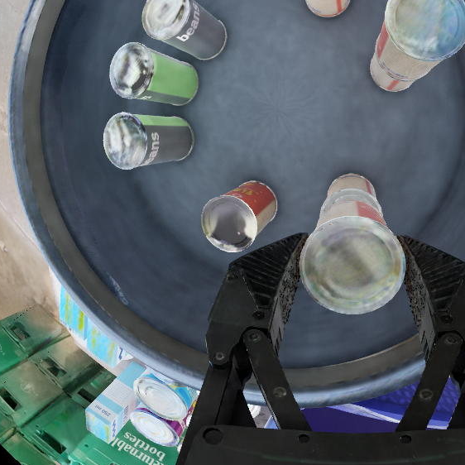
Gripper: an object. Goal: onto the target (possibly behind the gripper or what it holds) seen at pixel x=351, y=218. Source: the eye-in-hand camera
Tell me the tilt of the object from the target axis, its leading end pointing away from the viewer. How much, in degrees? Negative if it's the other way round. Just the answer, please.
6
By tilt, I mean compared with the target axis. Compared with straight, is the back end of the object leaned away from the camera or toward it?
Toward the camera
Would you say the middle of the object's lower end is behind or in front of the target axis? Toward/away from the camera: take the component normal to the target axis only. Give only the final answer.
behind
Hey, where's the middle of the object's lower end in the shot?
[351, 232]
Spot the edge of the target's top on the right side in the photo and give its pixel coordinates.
[383, 218]
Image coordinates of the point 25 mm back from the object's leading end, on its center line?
[351, 240]
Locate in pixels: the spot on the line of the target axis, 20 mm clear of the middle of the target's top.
[351, 225]
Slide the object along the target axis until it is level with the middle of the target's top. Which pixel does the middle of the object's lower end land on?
[351, 221]
